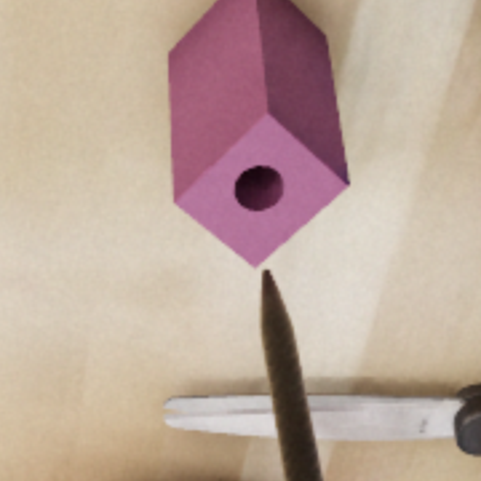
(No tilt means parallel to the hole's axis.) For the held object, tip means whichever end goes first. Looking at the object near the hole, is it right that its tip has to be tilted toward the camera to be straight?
Yes

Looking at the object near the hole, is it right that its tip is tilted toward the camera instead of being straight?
No

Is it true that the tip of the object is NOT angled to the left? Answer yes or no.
no

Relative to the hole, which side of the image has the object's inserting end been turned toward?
Left

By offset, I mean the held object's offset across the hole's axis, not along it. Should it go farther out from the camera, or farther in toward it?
Farther out from the camera, 3.0 mm.

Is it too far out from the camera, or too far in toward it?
Too far in toward the camera, 3.0 mm.

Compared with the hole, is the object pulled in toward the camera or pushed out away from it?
Pulled in
